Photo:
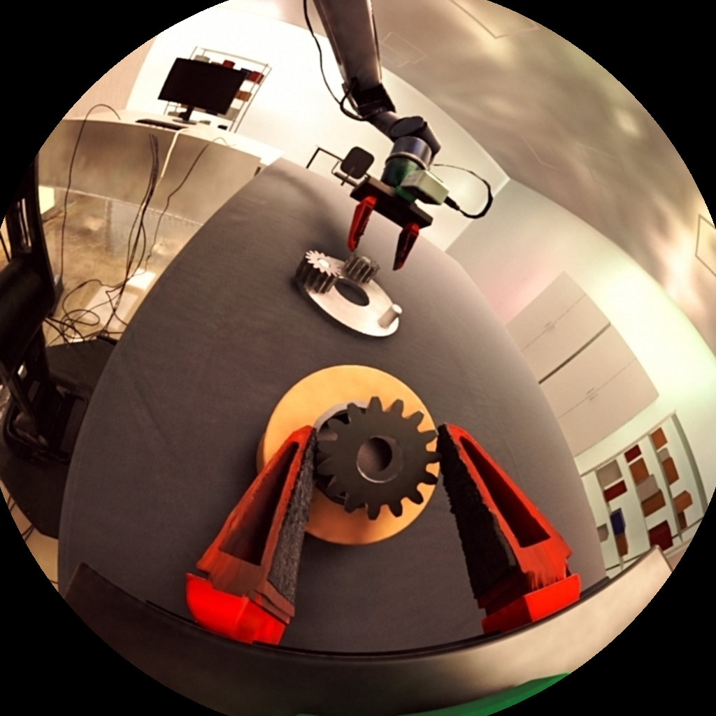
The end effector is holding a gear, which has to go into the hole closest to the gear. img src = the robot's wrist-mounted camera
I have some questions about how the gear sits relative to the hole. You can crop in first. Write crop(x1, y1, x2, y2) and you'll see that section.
crop(300, 370, 470, 540)
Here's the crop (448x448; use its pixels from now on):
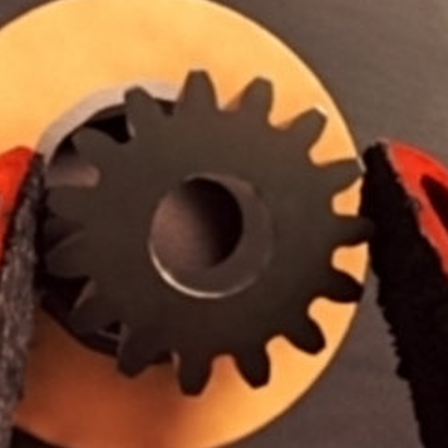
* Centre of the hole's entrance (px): x=161, y=220
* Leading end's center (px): x=195, y=223
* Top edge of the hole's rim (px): x=142, y=97
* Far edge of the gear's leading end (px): x=325, y=202
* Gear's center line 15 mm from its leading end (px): x=204, y=229
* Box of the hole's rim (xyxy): [34, 97, 275, 344]
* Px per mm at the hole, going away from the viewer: 5.6
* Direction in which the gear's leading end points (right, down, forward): [-0.02, 0.31, 0.95]
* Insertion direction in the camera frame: [-0.31, 0.39, 0.87]
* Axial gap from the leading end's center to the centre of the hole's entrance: 8.3 mm
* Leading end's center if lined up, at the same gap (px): x=178, y=218

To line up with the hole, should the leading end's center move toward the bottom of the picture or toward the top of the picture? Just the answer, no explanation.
Up

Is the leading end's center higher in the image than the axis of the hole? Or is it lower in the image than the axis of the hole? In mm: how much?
1.4 mm lower

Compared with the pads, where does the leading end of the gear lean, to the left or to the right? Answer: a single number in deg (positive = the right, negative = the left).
-1

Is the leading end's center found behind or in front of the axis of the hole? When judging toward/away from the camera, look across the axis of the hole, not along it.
Behind

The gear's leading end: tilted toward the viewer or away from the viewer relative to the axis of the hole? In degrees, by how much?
17° away

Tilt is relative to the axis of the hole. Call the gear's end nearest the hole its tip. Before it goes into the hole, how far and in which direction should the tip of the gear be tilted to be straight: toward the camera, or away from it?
17° toward the camera

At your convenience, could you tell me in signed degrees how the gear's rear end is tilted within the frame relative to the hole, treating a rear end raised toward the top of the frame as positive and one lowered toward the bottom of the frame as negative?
-4°

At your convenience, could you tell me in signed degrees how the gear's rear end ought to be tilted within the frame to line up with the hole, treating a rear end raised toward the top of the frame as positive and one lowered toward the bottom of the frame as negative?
+4°
